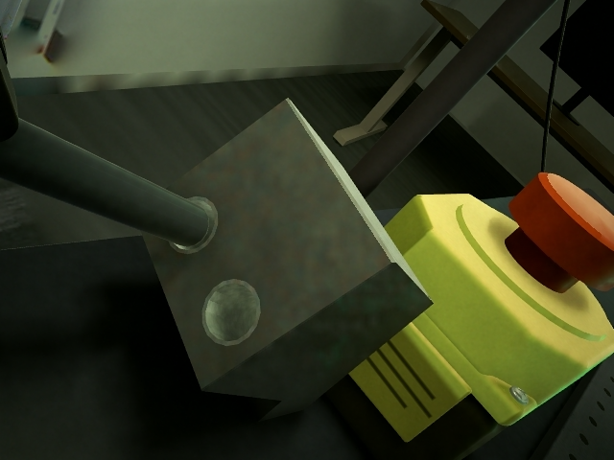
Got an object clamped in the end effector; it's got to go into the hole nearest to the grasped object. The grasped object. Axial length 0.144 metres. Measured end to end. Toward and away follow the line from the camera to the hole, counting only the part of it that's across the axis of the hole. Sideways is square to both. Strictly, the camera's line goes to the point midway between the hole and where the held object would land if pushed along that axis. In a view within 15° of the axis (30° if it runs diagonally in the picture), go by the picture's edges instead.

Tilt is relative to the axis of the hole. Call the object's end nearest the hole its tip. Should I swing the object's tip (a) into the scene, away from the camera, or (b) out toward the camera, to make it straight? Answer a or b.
a
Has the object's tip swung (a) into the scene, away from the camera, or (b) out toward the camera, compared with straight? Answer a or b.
b
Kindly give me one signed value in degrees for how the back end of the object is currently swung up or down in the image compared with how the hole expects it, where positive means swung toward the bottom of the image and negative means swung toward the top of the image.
+5°
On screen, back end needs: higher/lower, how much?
Higher, 5°
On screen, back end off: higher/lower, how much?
Lower, 5°
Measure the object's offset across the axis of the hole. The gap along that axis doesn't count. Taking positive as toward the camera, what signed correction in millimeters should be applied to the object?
-6.5 mm
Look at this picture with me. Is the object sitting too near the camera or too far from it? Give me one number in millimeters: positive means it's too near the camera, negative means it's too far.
+6.5 mm
